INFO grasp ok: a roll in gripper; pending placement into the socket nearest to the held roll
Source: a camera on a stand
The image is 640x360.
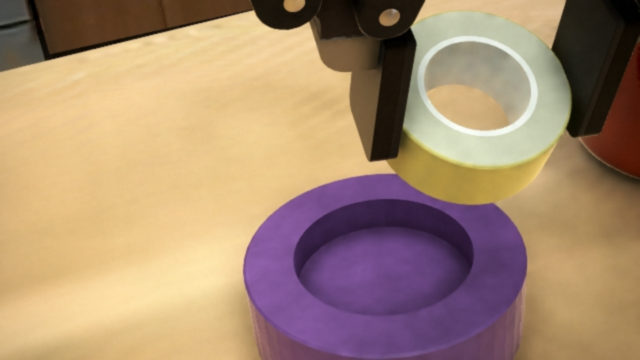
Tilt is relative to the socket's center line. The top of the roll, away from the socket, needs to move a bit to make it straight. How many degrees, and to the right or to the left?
11° to the left
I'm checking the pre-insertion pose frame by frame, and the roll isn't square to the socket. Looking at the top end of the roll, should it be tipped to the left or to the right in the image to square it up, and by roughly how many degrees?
To the left, about 11°
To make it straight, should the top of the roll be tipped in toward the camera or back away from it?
It should be tipped 26 degrees back away from the camera.
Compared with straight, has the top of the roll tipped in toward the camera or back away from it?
It has tipped 26 degrees in toward the camera.
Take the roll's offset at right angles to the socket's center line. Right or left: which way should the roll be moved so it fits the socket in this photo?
left
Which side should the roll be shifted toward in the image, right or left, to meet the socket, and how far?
Left, 22 mm
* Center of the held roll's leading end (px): (460, 126)
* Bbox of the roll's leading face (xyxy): [372, 54, 548, 205]
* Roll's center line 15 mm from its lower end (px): (474, 92)
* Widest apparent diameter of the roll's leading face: 180 px
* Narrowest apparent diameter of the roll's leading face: 146 px
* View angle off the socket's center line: 50°
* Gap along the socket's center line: 42 mm
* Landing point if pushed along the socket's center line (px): (460, 253)
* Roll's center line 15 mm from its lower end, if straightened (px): (460, 73)
